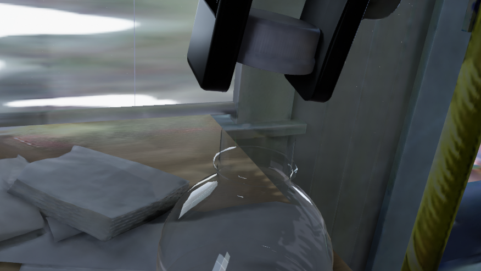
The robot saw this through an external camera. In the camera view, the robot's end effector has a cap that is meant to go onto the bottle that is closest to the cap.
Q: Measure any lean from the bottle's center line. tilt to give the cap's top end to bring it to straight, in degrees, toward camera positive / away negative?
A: +2°
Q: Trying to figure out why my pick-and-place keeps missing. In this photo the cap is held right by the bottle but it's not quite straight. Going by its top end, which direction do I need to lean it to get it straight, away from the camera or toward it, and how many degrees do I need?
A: Toward the camera, 2°
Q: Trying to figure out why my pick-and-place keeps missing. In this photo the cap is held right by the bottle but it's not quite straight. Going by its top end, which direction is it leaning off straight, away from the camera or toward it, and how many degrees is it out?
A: Away from the camera, 2°
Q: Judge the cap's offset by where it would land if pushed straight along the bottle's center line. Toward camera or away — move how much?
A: 2.0 mm away from the camera.
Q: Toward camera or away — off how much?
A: 2.0 mm toward the camera.
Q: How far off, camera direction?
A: 2.0 mm too close to the camera.
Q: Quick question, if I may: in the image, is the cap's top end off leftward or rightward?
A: It is off 7° rightward.
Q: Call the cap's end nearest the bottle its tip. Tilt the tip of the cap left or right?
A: Right
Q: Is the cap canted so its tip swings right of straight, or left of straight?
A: Left
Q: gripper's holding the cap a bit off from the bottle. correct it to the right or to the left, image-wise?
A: to the right
